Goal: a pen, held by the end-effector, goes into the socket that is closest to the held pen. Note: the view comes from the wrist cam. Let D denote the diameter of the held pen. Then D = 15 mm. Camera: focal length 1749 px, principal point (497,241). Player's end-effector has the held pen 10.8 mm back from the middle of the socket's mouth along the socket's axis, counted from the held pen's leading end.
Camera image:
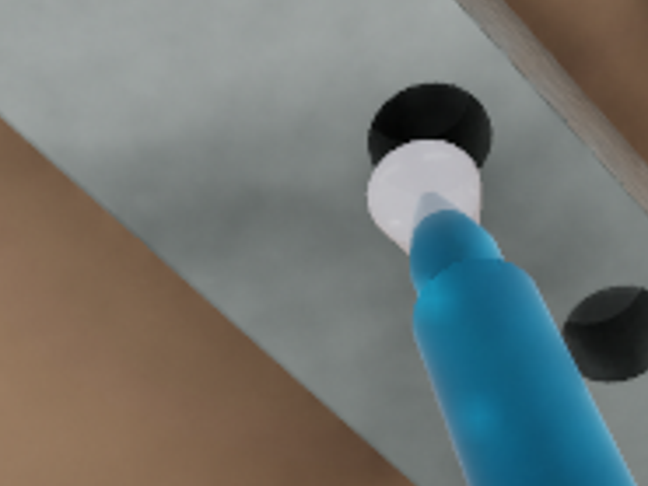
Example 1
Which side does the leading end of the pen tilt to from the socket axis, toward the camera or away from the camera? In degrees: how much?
Away, 2 degrees
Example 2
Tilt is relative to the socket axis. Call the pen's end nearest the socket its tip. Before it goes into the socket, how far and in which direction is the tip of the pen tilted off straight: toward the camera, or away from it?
2° away from the camera
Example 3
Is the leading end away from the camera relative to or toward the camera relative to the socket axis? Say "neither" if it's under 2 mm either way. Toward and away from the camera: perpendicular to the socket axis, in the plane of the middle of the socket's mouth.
neither
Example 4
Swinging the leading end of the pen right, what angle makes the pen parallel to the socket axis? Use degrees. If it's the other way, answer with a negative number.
3
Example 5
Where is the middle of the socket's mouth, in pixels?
(430,140)
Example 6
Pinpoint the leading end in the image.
(421,186)
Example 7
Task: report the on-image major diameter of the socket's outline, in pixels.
126 px
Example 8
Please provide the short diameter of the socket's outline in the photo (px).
111 px
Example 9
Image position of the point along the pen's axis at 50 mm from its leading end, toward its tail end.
(506,384)
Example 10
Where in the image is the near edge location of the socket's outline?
(413,85)
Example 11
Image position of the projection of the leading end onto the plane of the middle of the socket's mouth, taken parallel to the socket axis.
(410,149)
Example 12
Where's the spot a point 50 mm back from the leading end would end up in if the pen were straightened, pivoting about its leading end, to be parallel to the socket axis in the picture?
(485,402)
